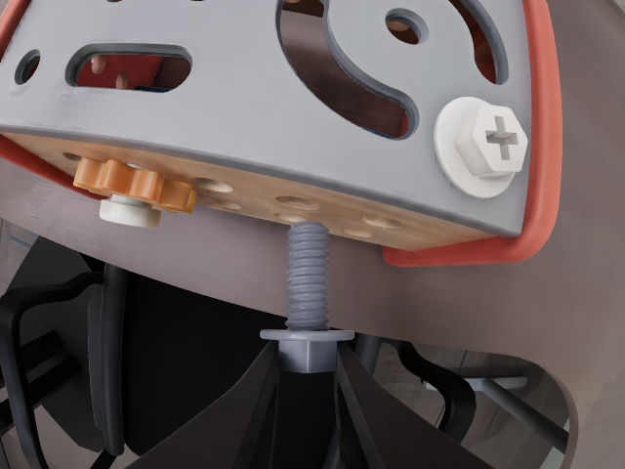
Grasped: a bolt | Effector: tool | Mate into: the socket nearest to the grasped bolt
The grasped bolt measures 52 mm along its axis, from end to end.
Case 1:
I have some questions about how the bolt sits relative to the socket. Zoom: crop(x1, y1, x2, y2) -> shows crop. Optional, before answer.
crop(150, 100, 430, 380)
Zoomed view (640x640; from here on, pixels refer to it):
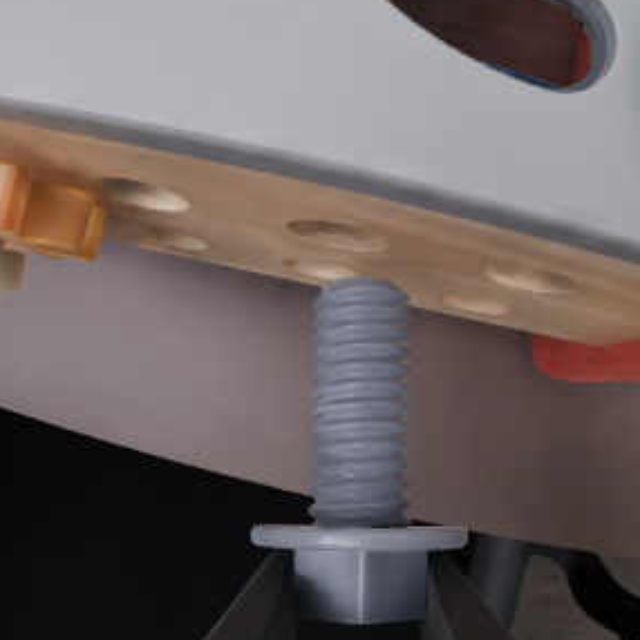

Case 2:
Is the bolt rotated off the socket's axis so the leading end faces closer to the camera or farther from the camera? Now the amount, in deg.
10 degrees farther

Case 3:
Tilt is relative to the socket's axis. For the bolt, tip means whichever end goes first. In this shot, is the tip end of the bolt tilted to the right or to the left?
It's tilted to the left.

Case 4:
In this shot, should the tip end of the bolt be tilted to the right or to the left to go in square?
It should be tilted to the right.

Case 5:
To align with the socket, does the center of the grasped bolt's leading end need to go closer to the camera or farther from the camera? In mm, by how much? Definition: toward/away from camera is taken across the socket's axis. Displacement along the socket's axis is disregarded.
2 mm farther

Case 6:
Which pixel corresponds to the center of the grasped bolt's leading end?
(364, 289)

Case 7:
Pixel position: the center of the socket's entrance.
(337, 236)

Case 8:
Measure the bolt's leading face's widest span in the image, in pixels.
87

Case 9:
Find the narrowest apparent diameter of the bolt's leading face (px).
28

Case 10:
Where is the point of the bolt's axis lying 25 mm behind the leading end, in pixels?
(363, 441)

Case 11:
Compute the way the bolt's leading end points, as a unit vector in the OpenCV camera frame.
[0.01, -0.95, 0.30]

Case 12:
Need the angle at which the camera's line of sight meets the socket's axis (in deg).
76

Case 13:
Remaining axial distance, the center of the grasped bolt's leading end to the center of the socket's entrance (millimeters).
9 mm

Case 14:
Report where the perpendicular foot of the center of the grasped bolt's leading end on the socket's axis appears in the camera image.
(327, 284)

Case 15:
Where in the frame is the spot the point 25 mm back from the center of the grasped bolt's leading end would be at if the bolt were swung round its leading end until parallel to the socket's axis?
(334, 439)

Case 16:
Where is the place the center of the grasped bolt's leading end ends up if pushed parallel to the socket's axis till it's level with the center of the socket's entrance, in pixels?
(374, 240)
